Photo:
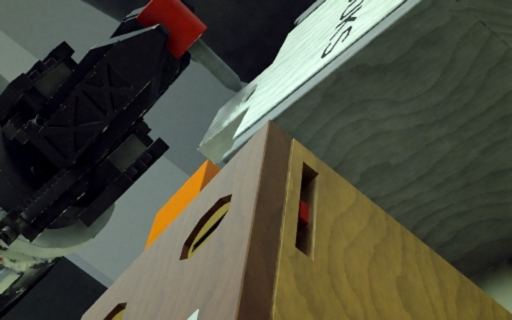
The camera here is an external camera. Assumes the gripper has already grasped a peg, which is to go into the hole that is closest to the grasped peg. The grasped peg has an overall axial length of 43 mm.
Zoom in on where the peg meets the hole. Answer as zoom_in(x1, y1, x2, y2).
zoom_in(170, 20, 280, 130)
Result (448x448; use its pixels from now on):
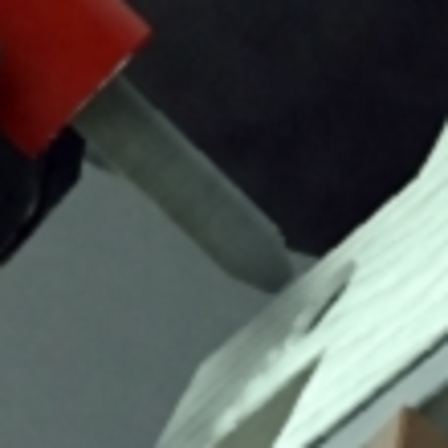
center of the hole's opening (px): [321, 304]
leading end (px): [285, 284]
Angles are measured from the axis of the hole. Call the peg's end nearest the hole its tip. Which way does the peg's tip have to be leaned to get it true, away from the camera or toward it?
Away
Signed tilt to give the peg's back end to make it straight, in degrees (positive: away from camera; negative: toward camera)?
-7°
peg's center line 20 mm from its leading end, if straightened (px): [104, 138]
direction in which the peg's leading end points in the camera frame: [0.72, 0.69, 0.11]
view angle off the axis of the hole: 79 degrees
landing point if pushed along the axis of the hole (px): [299, 295]
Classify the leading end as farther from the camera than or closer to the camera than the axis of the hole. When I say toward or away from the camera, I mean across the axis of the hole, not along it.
farther
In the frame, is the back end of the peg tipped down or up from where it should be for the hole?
up
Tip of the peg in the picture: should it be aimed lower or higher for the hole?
higher
